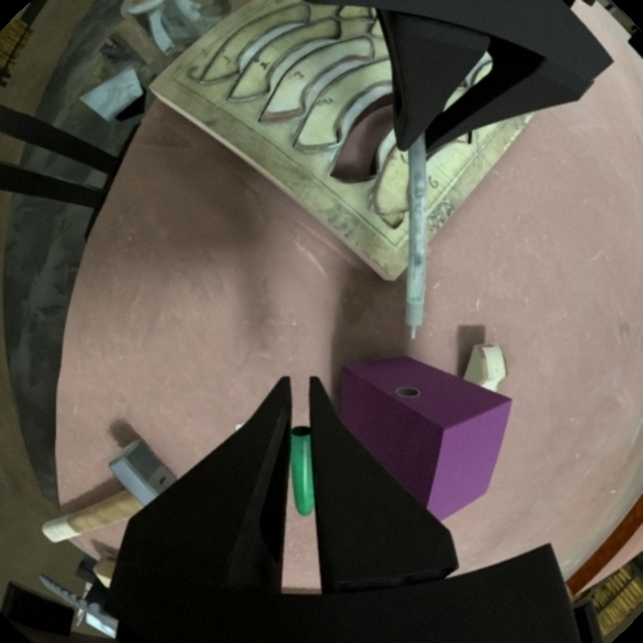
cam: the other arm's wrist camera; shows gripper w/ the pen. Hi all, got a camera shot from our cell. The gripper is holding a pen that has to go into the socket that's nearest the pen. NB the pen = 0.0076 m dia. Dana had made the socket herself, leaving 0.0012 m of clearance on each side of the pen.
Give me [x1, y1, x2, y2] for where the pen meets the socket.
[330, 270, 510, 450]
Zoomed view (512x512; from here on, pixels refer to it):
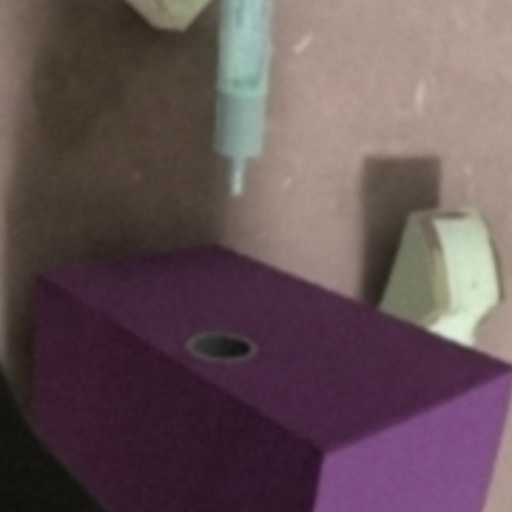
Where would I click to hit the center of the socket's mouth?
[221, 346]
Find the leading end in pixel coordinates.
[234, 195]
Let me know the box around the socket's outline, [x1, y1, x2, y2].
[192, 335, 251, 358]
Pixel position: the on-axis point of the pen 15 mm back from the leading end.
[241, 100]
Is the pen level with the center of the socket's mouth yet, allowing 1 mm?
no
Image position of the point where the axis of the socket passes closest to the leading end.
[233, 195]
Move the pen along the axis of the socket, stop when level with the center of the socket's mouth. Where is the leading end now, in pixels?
[222, 346]
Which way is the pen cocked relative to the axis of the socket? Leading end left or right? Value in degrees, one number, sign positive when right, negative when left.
-2
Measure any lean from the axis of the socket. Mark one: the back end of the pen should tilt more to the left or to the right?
left
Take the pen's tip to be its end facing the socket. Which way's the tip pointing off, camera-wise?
Away from the camera.
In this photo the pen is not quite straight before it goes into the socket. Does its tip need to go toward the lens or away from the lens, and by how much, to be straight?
Toward the lens, 6°
